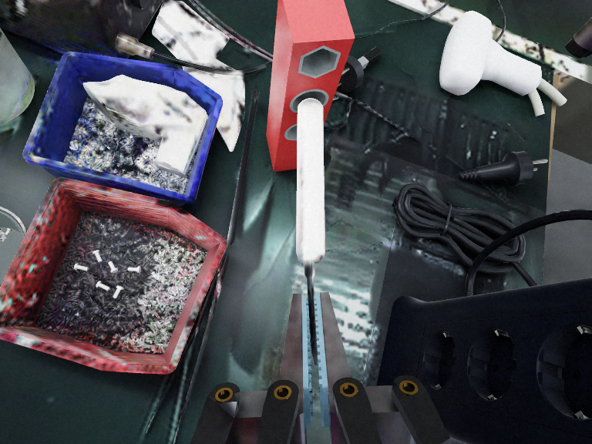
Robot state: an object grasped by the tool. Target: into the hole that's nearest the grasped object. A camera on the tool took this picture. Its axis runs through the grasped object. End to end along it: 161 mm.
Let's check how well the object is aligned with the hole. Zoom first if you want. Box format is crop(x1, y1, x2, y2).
crop(250, 30, 390, 170)
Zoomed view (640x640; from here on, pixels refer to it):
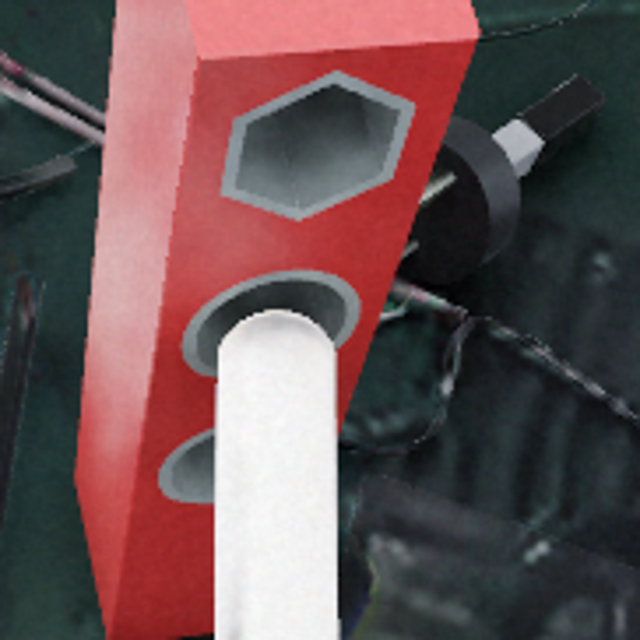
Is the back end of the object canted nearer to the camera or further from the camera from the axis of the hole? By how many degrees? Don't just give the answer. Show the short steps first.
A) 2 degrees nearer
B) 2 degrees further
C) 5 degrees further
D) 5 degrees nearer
If it were straight, the object would be seen about 57° from end-on
It's seen about 52° from end-on
Its back end leans 57 - 52 = 5° nearer to the camera, so its leading end points further from the camera
Final answer: D
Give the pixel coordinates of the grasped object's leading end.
(275, 338)
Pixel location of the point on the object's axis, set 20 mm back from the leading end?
(276, 456)
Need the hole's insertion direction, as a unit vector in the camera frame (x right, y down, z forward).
[-0.20, -0.94, 0.28]
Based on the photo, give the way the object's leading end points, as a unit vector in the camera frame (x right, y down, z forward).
[0.00, -0.94, 0.34]
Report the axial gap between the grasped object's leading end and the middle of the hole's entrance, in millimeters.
2.7
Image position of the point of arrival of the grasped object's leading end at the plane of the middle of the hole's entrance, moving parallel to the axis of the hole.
(271, 323)
